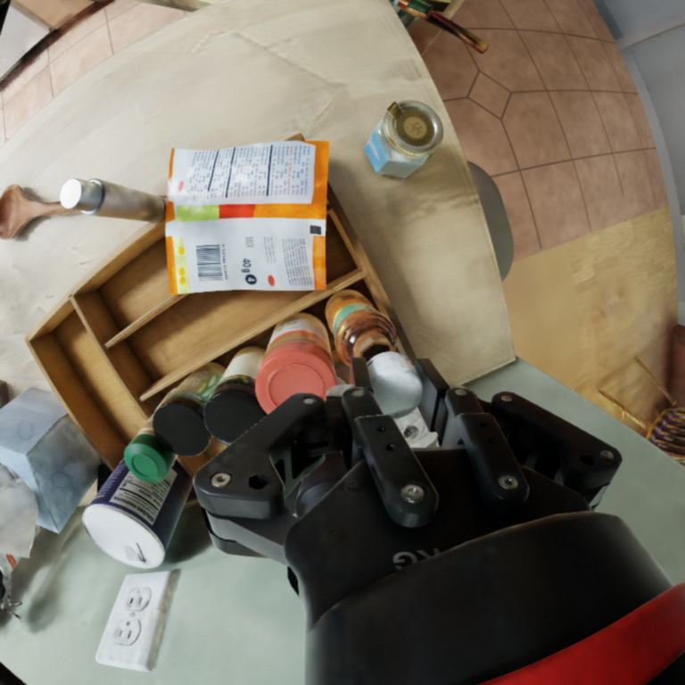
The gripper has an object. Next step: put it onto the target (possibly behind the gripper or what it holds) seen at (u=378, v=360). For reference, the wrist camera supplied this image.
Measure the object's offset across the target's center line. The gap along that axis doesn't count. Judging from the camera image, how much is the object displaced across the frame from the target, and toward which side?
1.3 mm toward the right
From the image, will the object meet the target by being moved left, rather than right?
Yes
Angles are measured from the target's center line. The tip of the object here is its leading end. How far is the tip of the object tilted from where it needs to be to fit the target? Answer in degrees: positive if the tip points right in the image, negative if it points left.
+4°
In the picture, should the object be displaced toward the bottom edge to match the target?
No
